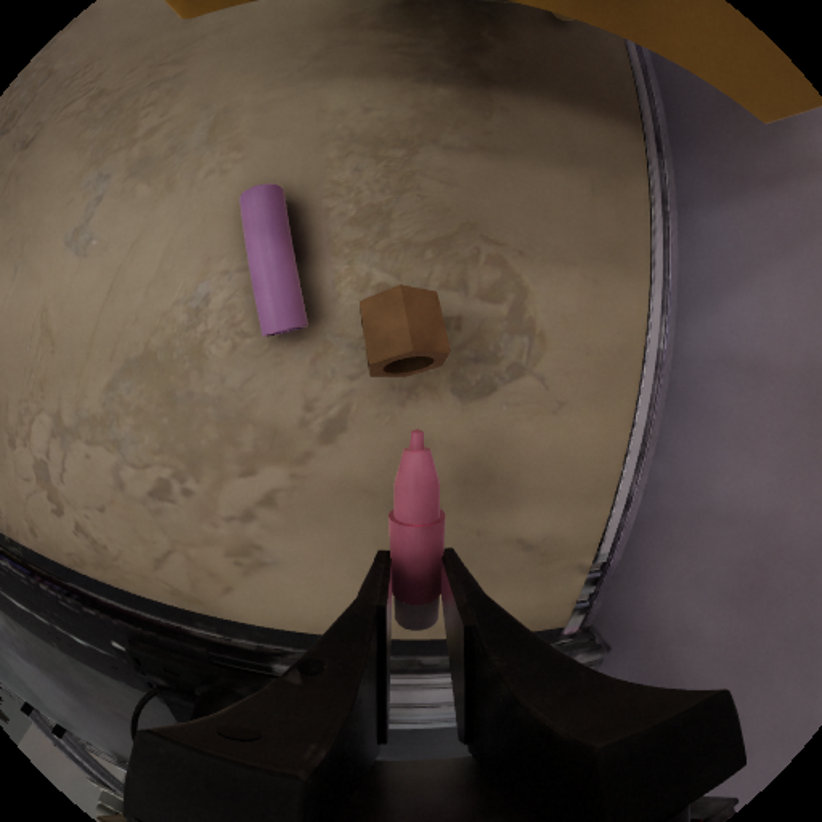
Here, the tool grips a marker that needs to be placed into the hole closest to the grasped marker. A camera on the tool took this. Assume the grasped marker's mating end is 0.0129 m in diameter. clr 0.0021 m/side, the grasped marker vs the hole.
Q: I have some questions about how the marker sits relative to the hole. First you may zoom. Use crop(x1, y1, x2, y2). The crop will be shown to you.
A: crop(240, 310, 530, 600)
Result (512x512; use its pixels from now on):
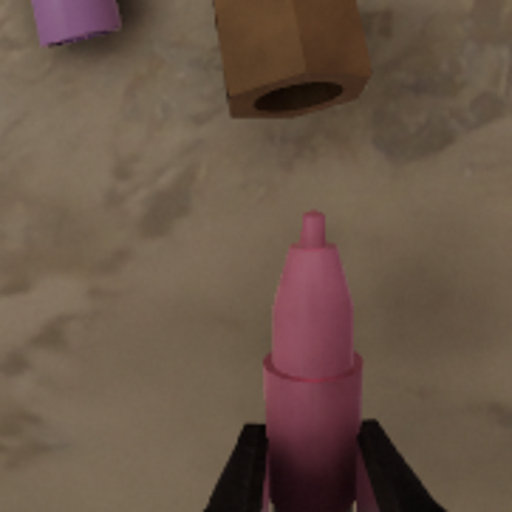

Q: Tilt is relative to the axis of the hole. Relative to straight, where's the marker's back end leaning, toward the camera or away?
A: It's leaning away from the camera.

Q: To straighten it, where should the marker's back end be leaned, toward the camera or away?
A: It should be leaned toward the camera.
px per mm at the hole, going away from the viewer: 1.5
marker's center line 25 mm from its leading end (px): (313, 333)
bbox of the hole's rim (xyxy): [253, 82, 343, 111]
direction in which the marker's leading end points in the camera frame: [0.00, -0.99, -0.12]
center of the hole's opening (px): (298, 97)
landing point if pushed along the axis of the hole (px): (294, 105)
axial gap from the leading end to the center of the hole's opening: 20.6 mm

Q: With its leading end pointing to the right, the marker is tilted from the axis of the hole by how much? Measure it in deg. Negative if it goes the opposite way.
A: 10

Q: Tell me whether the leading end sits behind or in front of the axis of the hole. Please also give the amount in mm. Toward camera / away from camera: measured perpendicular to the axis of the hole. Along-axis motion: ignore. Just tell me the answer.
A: behind, 4.8 mm
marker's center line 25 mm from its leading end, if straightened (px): (337, 339)
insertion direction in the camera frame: [-0.18, -0.97, 0.15]
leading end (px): (313, 209)
